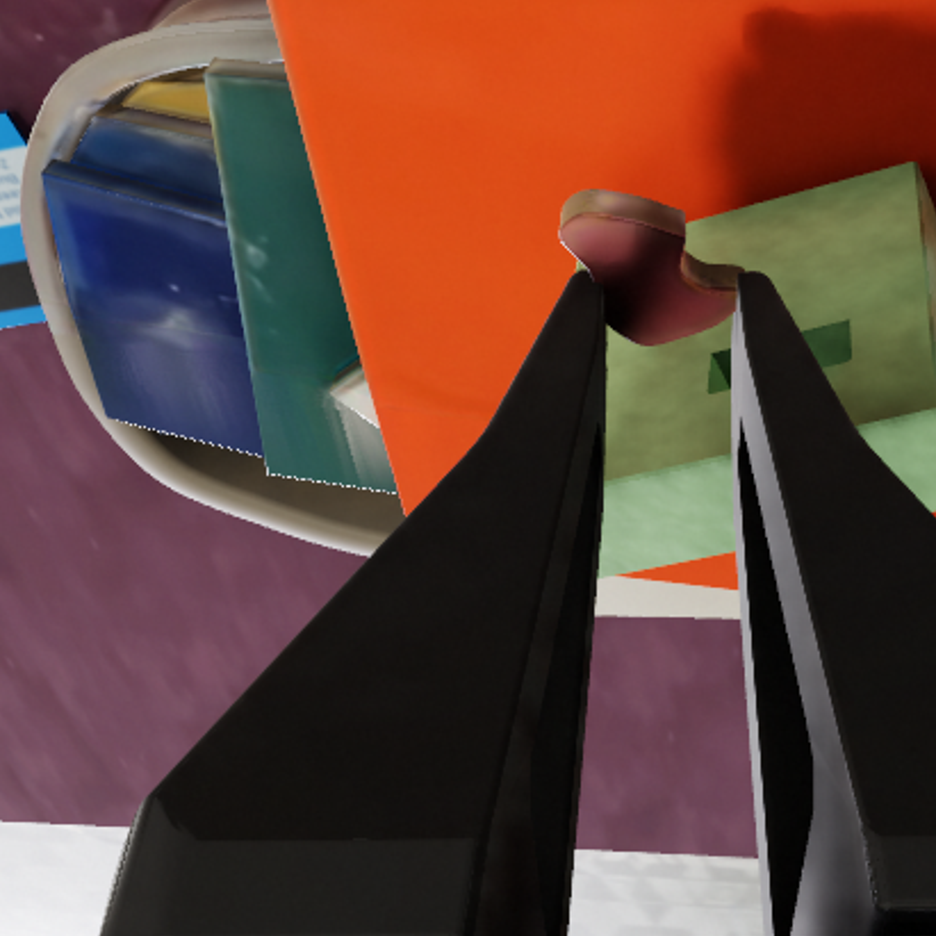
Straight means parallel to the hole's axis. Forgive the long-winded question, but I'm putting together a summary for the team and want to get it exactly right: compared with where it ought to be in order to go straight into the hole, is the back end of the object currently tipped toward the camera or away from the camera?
Toward

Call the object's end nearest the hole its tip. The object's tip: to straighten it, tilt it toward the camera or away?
Toward, by 7°.

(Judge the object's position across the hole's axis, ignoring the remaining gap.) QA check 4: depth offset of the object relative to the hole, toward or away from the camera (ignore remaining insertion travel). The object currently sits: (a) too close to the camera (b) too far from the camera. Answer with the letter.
a

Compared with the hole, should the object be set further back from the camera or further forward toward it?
Further back

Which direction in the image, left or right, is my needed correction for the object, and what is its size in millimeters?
Right, 7 mm

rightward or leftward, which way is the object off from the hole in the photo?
leftward

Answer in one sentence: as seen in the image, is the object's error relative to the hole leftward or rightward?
Its error is leftward.

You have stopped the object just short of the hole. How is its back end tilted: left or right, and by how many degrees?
Left, 10°
